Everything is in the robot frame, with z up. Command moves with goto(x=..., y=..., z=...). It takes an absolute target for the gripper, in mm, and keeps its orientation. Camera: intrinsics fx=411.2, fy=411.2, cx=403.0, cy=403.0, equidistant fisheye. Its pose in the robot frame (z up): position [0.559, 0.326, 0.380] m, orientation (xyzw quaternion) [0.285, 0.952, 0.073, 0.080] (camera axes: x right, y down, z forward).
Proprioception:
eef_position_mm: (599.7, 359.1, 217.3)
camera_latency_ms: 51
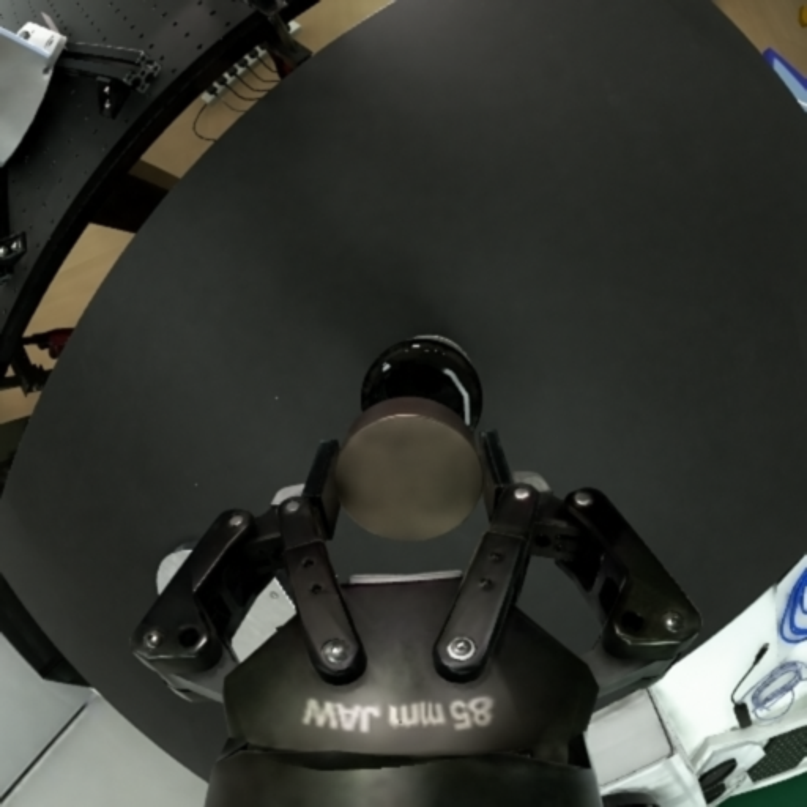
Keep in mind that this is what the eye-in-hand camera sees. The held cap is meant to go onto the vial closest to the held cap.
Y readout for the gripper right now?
359.1 mm
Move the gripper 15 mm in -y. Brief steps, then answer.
Now at (599.7, 359.1, 217.3)
Move by (0.0, -15.0, 0.0)
x: 599.7 + 0.0 = 599.7
y: 359.1 - 15.0 = 344.1
z: 217.3 + 0.0 = 217.3
Final answer: goto(x=599.7, y=344.1, z=217.3)
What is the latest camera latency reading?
51 ms
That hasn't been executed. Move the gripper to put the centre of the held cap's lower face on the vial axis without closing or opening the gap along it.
goto(x=591.0, y=347.7, z=217.3)
